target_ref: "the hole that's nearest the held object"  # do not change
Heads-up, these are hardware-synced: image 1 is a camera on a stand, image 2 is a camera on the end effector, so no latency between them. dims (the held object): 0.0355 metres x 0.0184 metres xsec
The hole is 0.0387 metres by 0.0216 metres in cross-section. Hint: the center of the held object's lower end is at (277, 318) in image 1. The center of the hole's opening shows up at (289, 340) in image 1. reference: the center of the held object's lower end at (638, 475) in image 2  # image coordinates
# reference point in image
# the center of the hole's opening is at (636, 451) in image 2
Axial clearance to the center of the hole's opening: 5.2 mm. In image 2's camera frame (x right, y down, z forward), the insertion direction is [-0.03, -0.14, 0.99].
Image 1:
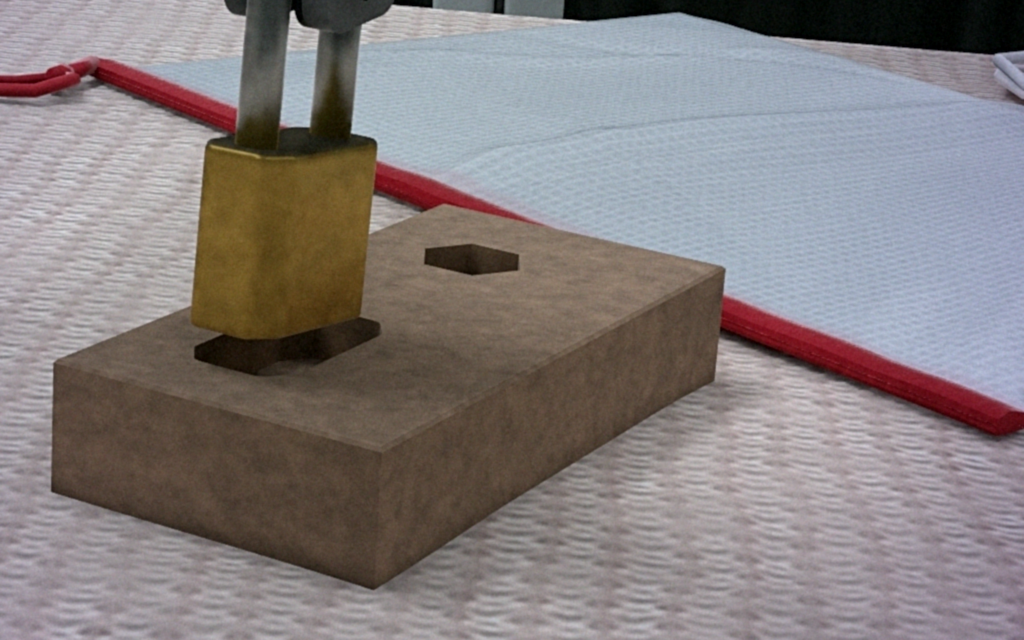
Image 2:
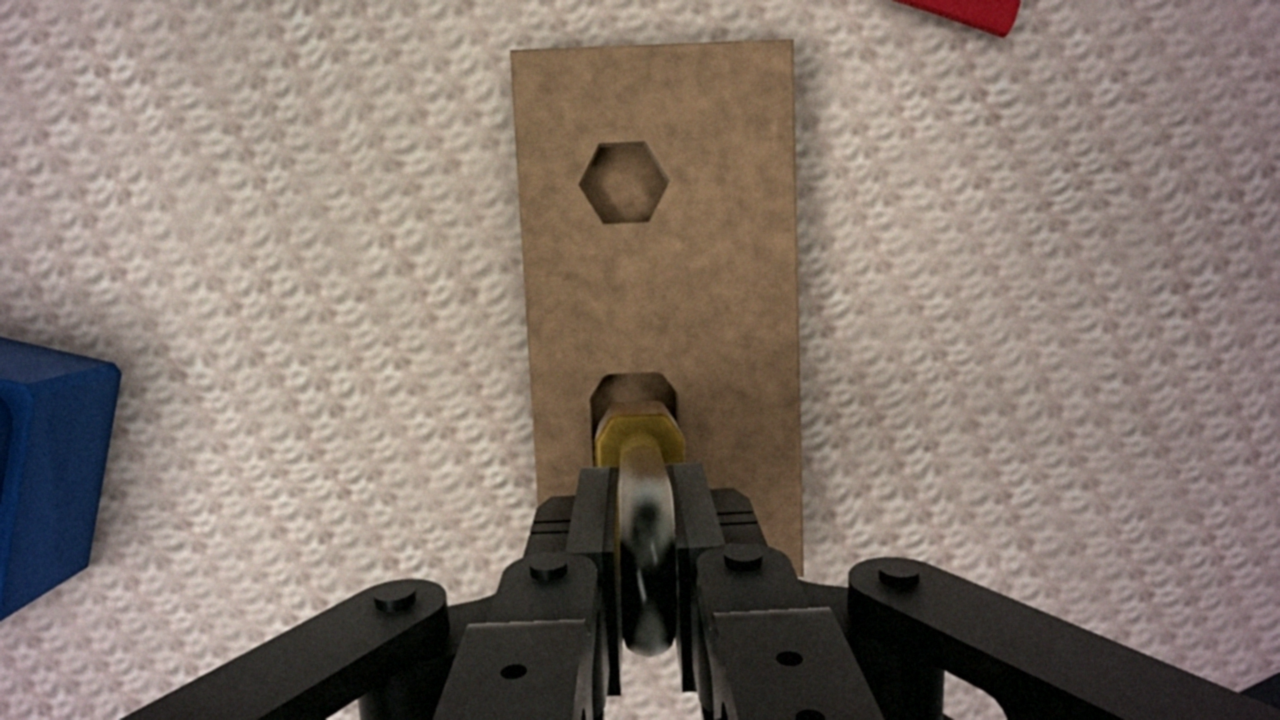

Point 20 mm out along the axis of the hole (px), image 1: (294, 231)
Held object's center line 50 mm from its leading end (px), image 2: (642, 521)
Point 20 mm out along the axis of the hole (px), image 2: (638, 472)
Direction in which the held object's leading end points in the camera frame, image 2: [-0.02, -0.04, 1.00]
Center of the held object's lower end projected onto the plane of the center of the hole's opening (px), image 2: (637, 469)
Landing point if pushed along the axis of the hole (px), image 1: (275, 347)

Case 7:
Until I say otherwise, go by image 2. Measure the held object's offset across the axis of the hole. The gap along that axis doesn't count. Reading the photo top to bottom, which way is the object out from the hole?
Toward the bottom

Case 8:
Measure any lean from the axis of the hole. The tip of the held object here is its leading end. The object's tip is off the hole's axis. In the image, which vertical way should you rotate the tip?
Up

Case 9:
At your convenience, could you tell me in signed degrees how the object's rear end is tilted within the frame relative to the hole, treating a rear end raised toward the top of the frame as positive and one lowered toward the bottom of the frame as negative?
+5.5°

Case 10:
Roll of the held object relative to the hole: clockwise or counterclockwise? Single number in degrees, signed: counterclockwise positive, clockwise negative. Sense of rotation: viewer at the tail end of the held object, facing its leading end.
-1.4

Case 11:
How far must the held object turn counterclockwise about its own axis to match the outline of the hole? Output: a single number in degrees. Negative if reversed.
1.4

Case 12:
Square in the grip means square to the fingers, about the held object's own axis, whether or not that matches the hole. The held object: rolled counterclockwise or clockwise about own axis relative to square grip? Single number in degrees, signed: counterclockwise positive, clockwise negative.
-1.3

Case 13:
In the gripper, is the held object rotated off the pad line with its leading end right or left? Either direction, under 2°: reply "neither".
neither

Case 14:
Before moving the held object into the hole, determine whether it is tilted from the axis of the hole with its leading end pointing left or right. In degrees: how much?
Right, 0.6°
